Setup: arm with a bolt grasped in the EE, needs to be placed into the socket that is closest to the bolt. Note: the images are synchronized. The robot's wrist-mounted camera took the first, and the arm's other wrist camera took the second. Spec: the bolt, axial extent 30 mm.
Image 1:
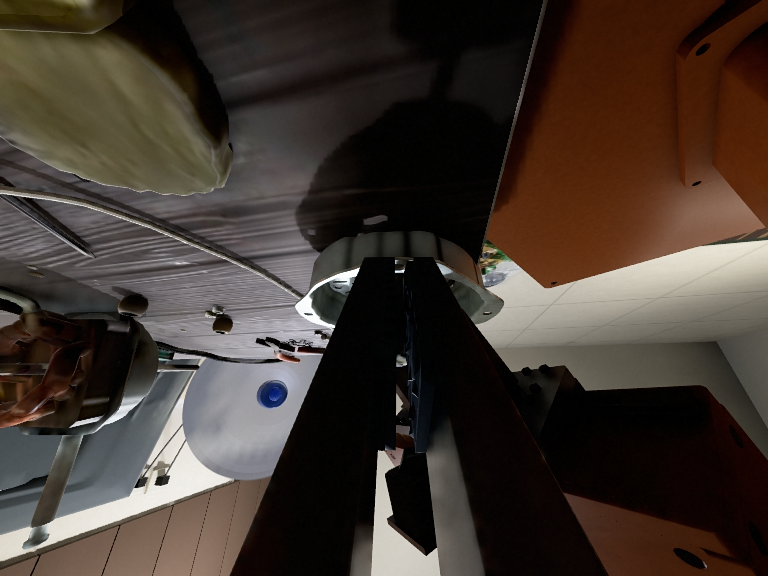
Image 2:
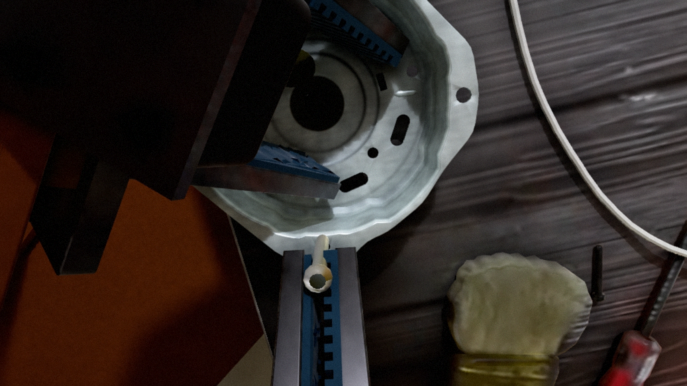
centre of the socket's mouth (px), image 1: (398, 267)
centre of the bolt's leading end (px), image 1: (397, 276)
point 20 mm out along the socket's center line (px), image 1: (399, 323)
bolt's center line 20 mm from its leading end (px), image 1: (398, 331)
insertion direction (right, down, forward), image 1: [0.01, -0.90, 0.44]
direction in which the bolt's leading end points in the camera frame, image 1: [0.02, -0.89, 0.45]
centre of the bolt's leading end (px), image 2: (322, 239)
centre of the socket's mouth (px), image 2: (323, 247)
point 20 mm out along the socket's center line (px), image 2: (319, 271)
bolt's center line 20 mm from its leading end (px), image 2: (319, 264)
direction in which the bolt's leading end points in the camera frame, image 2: [-0.01, -0.23, 0.97]
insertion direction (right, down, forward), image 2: [0.00, -0.21, 0.98]
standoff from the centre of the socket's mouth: 2 mm
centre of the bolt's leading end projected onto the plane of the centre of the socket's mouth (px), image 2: (322, 237)
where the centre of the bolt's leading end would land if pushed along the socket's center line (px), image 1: (397, 271)
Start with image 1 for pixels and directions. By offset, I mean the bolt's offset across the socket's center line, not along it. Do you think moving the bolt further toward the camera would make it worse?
No
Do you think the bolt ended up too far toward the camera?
No
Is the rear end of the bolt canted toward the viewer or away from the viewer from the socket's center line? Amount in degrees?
1 degree toward
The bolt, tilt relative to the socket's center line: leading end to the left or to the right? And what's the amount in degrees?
0 degrees
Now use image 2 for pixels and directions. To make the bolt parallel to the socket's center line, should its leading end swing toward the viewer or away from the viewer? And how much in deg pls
1 degree away
